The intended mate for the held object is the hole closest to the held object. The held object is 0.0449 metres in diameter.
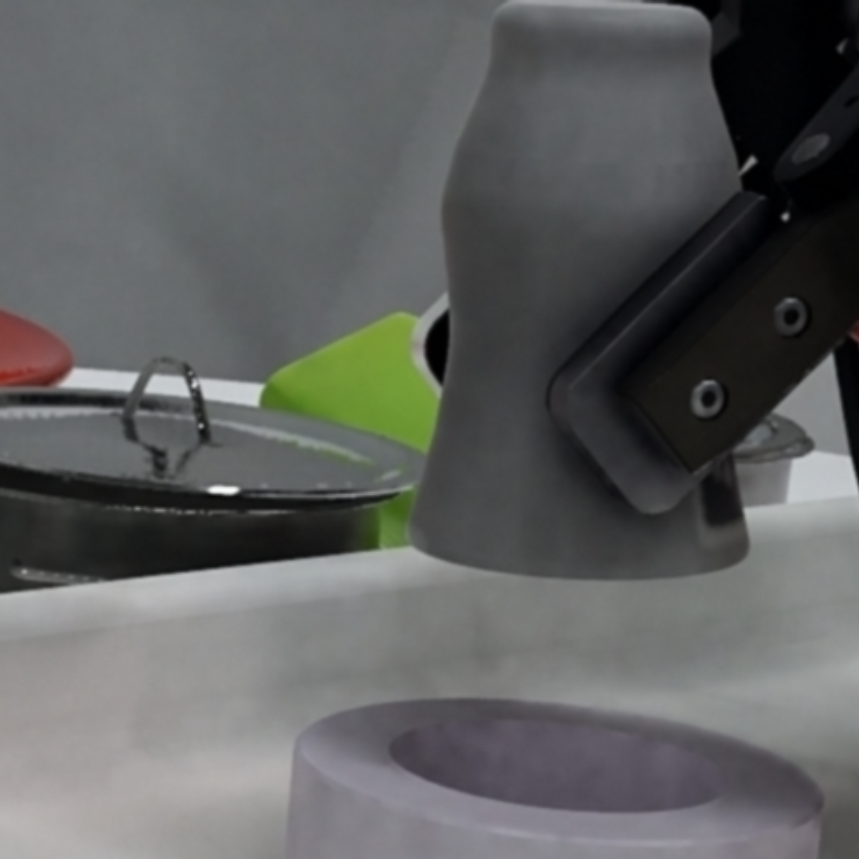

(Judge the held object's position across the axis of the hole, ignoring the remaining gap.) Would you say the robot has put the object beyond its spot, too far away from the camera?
No

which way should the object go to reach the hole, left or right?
right

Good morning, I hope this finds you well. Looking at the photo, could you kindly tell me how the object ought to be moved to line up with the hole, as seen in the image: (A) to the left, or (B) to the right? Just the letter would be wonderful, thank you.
B

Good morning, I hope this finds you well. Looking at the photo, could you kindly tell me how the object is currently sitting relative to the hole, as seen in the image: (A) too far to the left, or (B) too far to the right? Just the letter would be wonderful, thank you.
A

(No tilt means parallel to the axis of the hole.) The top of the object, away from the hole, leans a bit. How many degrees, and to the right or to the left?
3° to the left
